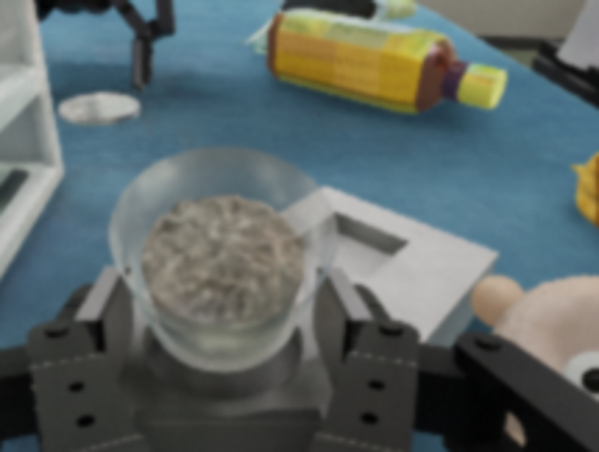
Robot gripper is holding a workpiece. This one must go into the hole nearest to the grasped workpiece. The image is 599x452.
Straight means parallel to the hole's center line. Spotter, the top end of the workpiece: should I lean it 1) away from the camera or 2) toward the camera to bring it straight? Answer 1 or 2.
1
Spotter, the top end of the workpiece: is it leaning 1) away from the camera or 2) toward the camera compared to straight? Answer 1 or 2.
2
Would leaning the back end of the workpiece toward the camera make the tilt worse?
Yes
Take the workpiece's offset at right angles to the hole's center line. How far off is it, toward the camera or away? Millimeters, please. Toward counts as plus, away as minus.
-6.2 mm
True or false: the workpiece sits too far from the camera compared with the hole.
True
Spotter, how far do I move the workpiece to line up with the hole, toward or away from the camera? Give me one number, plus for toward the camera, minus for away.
+6.2 mm
